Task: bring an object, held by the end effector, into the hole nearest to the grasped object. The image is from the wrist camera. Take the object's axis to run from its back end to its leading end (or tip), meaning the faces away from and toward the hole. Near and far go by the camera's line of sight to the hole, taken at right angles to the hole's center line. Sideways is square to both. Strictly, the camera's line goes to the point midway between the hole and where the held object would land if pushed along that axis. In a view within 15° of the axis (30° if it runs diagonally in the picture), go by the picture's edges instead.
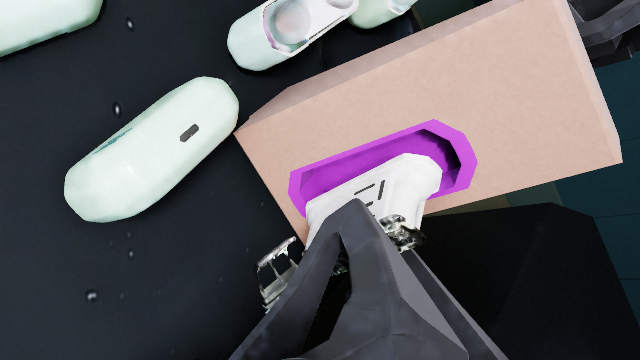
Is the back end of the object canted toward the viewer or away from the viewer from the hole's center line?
Away

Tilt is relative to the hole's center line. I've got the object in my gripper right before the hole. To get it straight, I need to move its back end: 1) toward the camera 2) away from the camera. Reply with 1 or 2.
1

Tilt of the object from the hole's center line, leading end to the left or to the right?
Left

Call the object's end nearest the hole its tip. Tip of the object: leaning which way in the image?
Left

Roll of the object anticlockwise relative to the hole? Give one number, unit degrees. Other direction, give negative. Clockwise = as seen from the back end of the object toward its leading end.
10

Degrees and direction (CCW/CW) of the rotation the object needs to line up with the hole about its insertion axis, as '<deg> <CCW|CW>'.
10 CW

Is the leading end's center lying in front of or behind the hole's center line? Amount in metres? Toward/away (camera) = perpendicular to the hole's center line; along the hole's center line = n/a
Behind, 0.003 m

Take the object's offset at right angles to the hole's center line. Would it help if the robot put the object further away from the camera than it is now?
No
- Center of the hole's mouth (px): [373, 179]
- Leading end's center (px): [369, 193]
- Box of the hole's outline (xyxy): [299, 130, 459, 220]
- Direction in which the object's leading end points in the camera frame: [0.23, -0.73, 0.65]
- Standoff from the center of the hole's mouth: 0.004 m
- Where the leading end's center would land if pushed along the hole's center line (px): [372, 187]
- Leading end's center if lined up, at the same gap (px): [369, 185]
